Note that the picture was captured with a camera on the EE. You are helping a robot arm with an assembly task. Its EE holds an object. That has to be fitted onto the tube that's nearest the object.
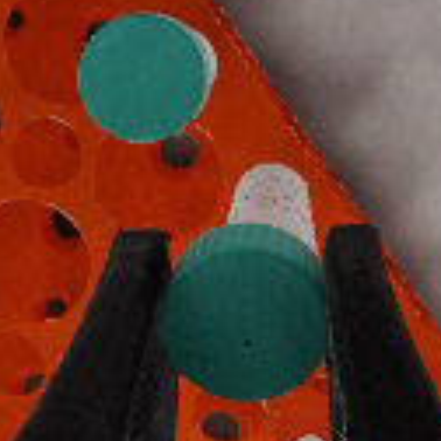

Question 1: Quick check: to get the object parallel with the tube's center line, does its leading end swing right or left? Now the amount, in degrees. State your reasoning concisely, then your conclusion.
Leading end at (249, 298)
10 mm back along its center line: (246, 326)
If it were straight, that would be at (247, 319)
The difference has a component of 1.5 px left
At about 8.23 px/mm, that's 1.5 / 8.23 = 0.2 mm
Its rear end leans asin(0.2 / 10) = 1° that way, so its leading end points right
Answer: 1° left
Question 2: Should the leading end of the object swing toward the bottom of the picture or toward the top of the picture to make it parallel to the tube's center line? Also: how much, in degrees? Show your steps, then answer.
Leading end at (249, 298)
10 mm back along its center line: (246, 326)
If it were straight, that would be at (247, 319)
The difference has a component of 7.5 px toward the bottom of the picture
At about 7.72 px/mm, that's 7.5 / 7.72 = 1.0 mm
Its rear end leans asin(1.0 / 10) = 6° that way, so its leading end points toward the top of the picture
Answer: 6° down
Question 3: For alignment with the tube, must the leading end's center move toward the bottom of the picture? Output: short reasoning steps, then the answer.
Leading end at (249, 298), tube at (267, 269)
Gap along the axis ≈ 33.0 mm
Pushed straight on, it lands at (254, 245)
Its miss has a component of 23.8 px toward the top of the picture
Scale that way ≈ 5.92 px/mm
Offset = 23.8 / 5.92 = 4.0 mm
Answer: yes
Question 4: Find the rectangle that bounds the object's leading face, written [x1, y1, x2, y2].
[168, 220, 331, 371]
